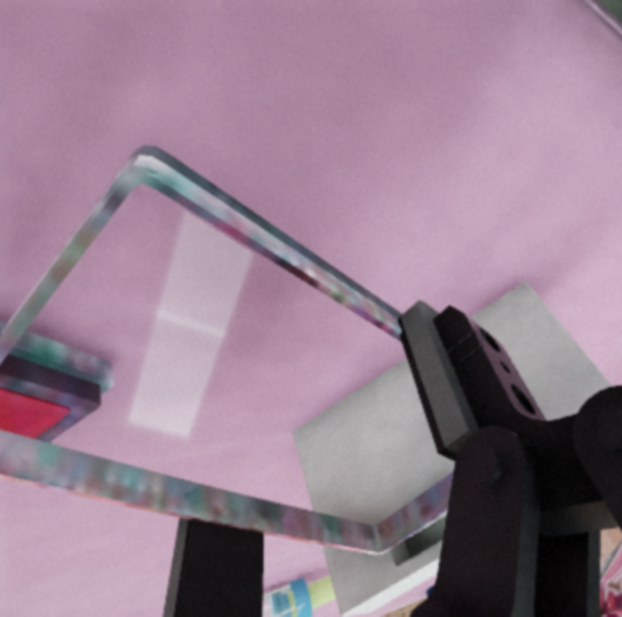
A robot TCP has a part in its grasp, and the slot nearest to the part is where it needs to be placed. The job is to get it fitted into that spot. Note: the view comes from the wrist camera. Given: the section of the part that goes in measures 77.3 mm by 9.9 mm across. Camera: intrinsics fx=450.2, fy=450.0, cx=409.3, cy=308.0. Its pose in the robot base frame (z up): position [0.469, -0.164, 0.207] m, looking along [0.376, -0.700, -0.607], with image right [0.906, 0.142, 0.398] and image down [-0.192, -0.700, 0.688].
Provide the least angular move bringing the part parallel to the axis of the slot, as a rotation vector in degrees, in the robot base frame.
[10, 7, -11]

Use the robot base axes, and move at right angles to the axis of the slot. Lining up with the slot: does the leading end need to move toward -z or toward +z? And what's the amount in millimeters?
+z, 2.8 mm

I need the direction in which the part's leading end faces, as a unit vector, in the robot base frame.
[0.70, -0.68, 0.22]

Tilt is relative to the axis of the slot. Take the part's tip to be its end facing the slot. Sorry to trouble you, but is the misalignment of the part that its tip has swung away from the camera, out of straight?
No

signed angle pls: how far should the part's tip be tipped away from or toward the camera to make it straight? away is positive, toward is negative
+17°

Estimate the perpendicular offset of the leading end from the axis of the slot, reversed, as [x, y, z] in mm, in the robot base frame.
[1.3, 0.9, 2.8]

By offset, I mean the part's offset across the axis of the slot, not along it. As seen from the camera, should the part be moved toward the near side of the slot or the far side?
near

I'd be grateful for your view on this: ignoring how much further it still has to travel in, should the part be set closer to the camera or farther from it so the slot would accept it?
closer

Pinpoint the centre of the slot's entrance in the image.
(479, 499)

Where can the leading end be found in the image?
(458, 487)

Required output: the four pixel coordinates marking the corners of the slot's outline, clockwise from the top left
(385, 537), (564, 430), (582, 457), (395, 567)

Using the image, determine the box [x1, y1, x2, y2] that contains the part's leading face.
[375, 413, 557, 556]

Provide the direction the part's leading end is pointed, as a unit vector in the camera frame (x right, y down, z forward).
[0.63, 0.49, 0.61]

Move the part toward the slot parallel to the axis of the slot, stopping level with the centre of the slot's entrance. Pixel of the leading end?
(472, 494)
